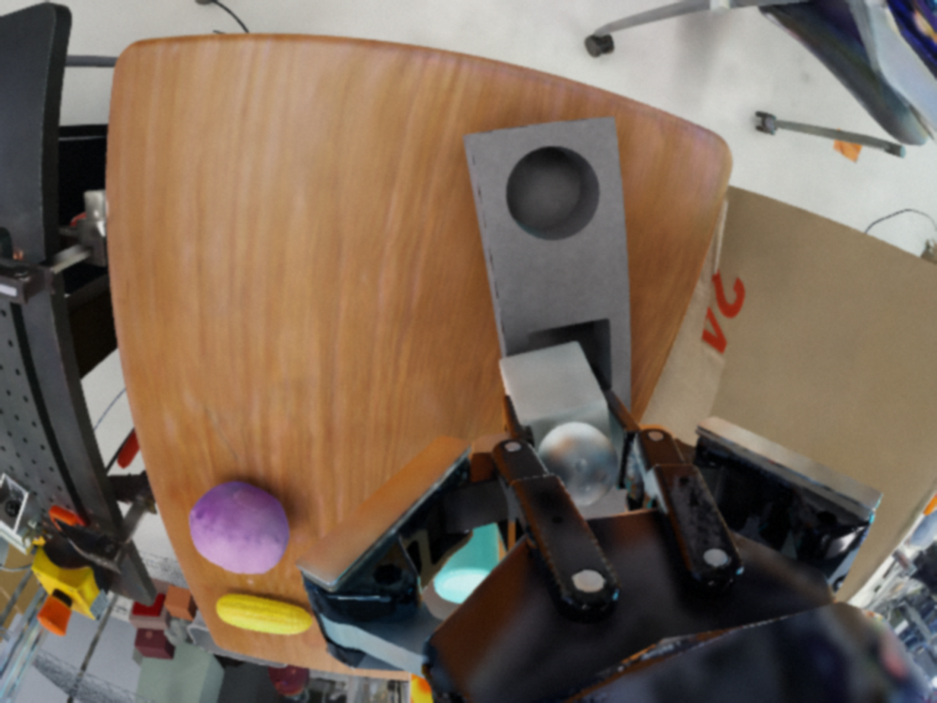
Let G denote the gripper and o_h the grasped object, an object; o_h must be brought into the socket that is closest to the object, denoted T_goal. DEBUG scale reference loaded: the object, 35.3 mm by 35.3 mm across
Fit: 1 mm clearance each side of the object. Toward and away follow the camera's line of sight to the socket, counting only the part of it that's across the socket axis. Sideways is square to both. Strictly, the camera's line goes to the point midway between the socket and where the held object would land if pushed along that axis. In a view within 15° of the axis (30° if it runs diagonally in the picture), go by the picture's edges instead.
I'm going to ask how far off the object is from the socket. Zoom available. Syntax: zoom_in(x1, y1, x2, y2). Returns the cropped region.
zoom_in(390, 270, 730, 610)
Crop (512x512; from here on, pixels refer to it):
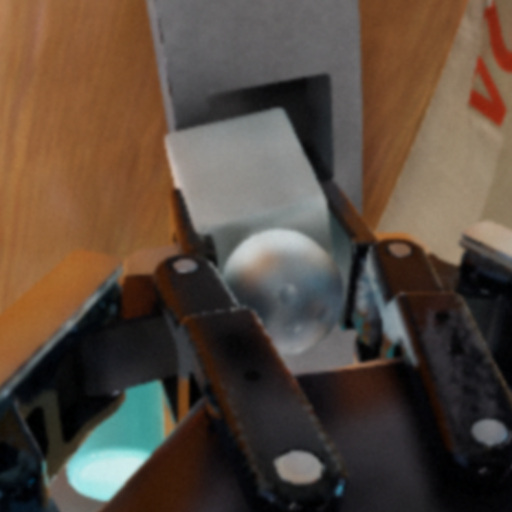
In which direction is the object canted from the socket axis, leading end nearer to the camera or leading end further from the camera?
further
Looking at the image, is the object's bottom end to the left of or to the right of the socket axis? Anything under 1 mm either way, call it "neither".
left
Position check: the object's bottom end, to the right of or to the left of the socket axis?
left
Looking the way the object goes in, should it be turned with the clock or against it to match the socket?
With it
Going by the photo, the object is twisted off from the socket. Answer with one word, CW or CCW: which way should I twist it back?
CW
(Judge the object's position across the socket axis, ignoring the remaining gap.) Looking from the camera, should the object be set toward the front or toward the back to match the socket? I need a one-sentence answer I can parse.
It should be set toward the front.
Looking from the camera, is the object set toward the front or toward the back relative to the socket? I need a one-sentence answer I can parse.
It is set toward the back.
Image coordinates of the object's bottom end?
(234, 175)
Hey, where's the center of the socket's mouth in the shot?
(273, 140)
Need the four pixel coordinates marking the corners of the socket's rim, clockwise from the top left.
(205, 95), (330, 72), (333, 180), (219, 203)
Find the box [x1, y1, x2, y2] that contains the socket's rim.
[205, 72, 333, 203]
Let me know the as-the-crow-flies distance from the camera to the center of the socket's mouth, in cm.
20.3 cm
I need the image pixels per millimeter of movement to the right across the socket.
3.4
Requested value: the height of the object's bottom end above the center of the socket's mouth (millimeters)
5
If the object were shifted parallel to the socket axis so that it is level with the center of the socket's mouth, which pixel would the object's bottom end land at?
(231, 167)
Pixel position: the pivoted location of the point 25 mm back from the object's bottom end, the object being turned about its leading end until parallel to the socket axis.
(253, 224)
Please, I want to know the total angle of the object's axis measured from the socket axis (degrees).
11
